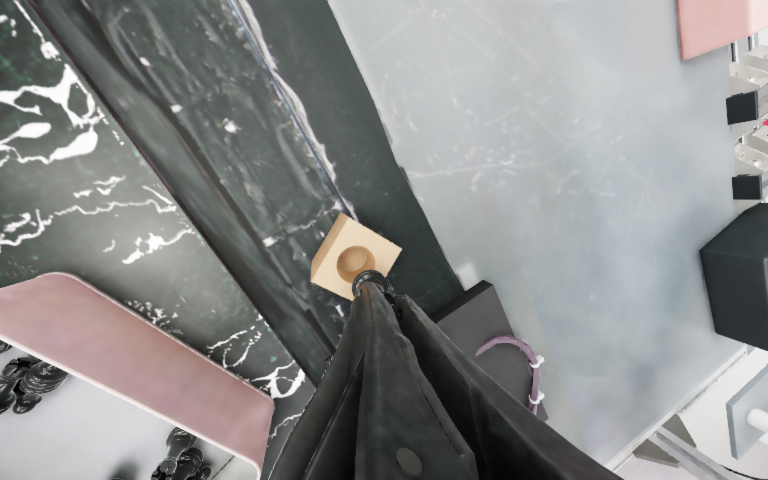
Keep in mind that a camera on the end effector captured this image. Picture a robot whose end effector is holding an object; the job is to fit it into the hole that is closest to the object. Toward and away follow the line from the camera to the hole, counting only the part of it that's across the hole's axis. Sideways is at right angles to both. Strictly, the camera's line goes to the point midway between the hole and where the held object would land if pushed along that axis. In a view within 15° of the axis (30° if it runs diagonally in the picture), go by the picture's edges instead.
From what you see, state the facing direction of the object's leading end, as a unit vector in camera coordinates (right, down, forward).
[-0.27, -0.17, 0.95]
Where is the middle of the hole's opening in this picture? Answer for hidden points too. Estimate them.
x=356, y=264
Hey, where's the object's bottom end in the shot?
x=369, y=286
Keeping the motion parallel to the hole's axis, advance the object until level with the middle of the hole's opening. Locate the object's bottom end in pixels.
x=363, y=276
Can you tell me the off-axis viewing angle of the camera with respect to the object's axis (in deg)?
24
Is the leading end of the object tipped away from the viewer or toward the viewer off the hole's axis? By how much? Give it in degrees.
1 deg toward
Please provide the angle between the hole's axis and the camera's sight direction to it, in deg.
18
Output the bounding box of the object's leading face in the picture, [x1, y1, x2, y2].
[351, 268, 385, 302]
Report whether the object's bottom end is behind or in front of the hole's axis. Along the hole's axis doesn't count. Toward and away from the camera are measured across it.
behind
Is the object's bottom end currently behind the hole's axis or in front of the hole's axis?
behind
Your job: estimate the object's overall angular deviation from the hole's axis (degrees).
1
